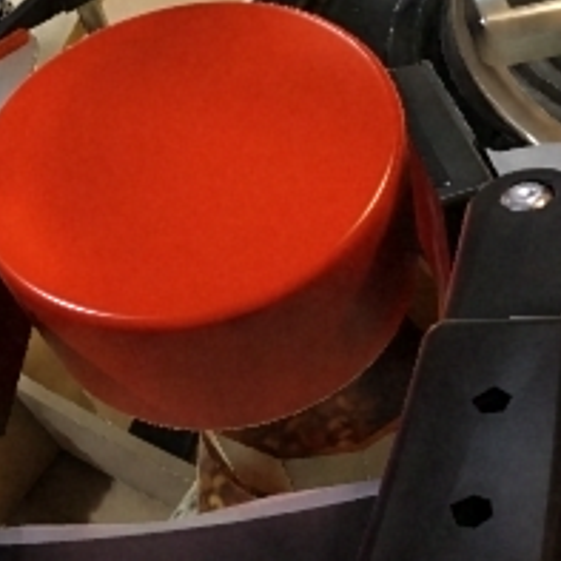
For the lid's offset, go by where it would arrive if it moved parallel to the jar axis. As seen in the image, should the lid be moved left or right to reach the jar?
Right

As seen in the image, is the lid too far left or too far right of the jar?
Too far left

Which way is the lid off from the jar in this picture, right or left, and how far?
Left, 10.2 mm

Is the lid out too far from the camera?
No

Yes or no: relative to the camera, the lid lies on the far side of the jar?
No

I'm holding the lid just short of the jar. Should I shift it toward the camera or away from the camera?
I should shift it away from the camera.
